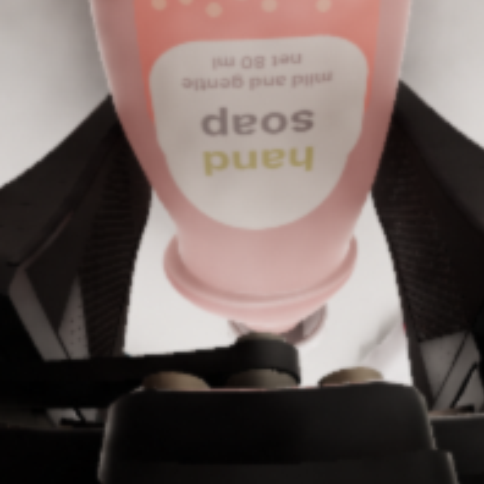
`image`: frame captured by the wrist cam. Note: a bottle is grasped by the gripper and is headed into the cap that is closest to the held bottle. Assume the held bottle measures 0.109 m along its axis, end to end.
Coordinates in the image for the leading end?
(270,305)
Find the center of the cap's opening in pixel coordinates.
(276,308)
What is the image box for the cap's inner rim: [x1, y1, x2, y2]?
[233, 275, 320, 343]
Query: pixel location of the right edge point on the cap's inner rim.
(321,307)
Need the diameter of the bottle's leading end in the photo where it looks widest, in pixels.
70
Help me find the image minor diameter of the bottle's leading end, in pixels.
55
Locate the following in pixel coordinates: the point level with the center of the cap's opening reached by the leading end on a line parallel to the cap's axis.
(270,311)
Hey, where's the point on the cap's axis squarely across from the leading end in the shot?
(276,301)
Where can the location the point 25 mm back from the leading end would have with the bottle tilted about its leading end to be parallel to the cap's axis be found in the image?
(271,249)
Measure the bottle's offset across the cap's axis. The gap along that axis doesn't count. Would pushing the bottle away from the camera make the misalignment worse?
No
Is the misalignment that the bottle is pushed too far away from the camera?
No
